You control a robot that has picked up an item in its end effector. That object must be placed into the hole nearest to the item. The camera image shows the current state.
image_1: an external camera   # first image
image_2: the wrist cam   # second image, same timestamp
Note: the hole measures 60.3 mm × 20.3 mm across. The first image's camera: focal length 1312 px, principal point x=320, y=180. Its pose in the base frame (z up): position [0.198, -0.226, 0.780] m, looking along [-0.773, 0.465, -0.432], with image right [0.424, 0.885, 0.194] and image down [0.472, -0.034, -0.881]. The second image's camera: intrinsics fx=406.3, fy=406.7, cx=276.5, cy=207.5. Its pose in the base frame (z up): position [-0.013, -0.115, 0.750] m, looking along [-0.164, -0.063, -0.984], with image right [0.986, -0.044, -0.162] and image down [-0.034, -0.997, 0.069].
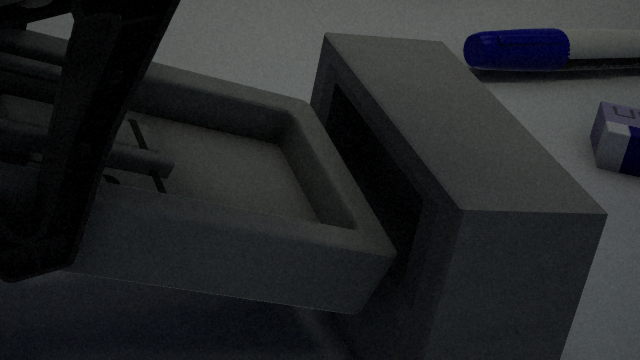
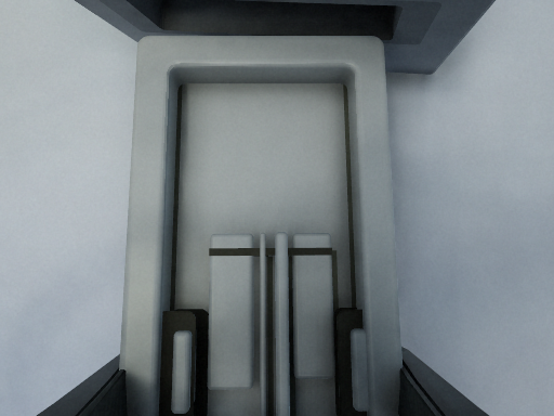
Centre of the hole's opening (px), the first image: x=366, y=175
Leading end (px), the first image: x=334, y=203
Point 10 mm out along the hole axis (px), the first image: x=325, y=174
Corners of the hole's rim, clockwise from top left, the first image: x=335, y=81, x=424, y=200, x=402, y=284, x=319, y=154
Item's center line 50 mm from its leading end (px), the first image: x=142, y=163
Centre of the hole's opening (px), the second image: x=264, y=19
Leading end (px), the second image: x=262, y=54
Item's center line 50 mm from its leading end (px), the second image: x=262, y=251
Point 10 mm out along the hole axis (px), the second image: x=260, y=63
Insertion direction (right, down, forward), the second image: [0.10, -0.99, -0.09]
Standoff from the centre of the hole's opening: 5.5 mm
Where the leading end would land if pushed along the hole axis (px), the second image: x=264, y=32
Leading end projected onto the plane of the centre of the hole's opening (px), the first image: x=356, y=203
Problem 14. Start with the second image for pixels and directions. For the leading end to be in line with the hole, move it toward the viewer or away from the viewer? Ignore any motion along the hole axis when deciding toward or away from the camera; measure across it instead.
Toward
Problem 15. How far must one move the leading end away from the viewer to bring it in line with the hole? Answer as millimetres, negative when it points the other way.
-8.5
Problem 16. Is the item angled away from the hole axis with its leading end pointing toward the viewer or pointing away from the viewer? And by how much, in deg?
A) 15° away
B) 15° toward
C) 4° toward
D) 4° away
A
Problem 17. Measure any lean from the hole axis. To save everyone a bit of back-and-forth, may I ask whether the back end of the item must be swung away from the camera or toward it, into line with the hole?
Away
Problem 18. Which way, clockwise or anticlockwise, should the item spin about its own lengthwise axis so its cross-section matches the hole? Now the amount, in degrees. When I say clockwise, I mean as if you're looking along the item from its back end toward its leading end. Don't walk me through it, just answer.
Anticlockwise, 9°
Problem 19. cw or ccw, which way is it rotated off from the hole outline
cw
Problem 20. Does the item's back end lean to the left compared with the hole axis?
No
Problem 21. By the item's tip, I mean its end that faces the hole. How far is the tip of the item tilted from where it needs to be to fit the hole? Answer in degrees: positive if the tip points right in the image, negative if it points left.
-5°
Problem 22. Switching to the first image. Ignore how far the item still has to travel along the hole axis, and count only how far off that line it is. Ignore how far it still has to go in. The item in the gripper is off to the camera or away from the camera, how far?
Away from the camera, 5.4 mm.
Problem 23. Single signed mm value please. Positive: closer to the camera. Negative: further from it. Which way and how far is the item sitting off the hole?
-5.4
